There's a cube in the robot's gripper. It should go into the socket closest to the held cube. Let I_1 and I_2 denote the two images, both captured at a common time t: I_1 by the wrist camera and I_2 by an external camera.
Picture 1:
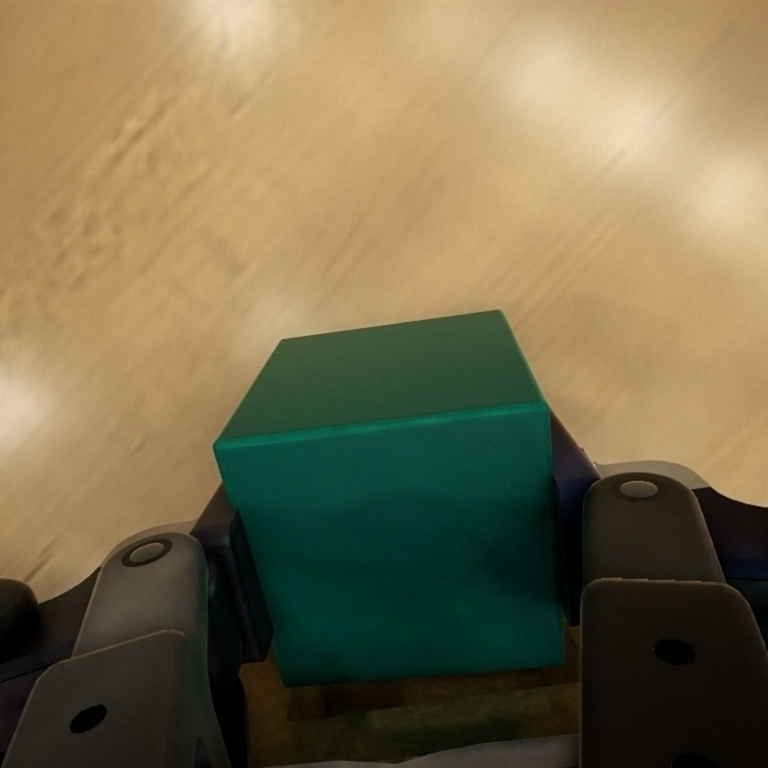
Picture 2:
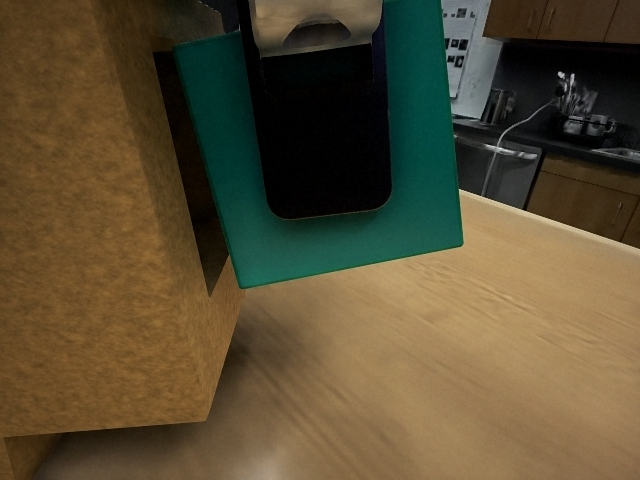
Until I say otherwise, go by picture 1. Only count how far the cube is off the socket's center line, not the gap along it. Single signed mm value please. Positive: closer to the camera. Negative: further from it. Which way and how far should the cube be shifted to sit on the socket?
2.1
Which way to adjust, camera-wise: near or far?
Near.
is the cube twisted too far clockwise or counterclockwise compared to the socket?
clockwise
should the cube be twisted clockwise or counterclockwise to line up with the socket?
counterclockwise
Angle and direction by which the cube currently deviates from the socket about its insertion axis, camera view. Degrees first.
6° clockwise
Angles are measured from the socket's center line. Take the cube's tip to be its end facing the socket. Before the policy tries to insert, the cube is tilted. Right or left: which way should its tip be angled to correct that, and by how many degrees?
Left, 2 degrees
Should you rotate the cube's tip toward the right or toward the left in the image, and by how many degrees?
Toward the left, 2°
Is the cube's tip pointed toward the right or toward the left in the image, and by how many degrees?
Toward the right, 2°
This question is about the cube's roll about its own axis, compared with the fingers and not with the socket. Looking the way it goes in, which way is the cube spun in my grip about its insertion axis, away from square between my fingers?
Clockwise
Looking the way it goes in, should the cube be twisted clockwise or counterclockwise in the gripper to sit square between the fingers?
It should be twisted counterclockwise in the gripper.
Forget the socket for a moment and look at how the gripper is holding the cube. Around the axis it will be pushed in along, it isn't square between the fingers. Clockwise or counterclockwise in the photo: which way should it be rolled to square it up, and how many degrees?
counterclockwise, 2 degrees
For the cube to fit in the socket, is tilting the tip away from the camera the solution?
No
